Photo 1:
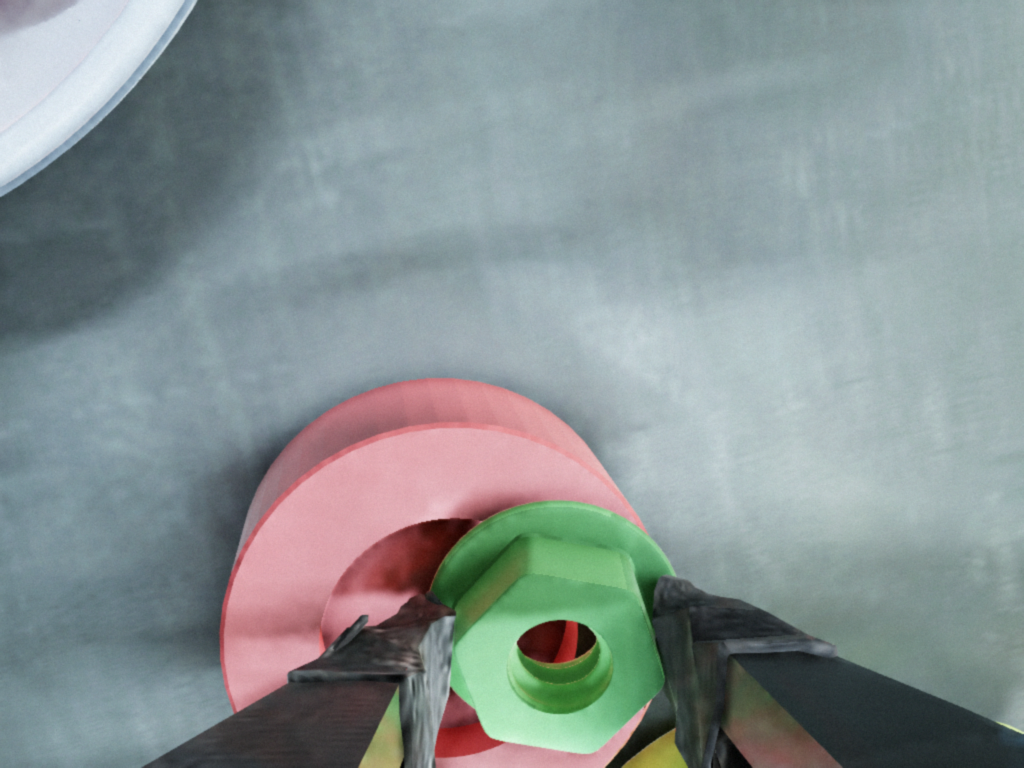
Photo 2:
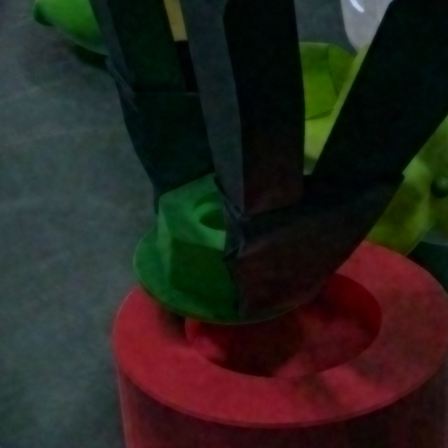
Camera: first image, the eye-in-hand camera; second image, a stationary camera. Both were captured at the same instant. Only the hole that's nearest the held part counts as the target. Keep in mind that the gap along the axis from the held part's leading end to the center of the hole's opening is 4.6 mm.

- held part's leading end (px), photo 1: (554, 615)
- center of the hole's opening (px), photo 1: (450, 641)
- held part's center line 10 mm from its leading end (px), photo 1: (558, 654)
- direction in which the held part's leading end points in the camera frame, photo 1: [-0.02, -0.30, 0.95]
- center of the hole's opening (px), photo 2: (283, 318)
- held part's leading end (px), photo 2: (225, 269)
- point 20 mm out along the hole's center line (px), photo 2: (277, 224)
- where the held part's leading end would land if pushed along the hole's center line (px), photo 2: (227, 289)
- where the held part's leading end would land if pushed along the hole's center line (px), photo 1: (548, 600)

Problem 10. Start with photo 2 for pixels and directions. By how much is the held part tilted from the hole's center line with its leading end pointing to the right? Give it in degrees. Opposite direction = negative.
-6

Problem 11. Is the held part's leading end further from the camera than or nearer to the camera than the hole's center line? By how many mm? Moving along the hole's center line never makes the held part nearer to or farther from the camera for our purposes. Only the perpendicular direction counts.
further, 11 mm

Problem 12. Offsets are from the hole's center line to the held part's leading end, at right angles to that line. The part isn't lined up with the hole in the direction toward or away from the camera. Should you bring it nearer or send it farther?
Nearer

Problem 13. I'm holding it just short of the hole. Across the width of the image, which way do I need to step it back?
To the right.

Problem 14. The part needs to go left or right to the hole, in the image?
Right

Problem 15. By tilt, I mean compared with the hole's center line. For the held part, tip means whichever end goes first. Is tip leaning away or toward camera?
away

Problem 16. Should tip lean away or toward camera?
toward
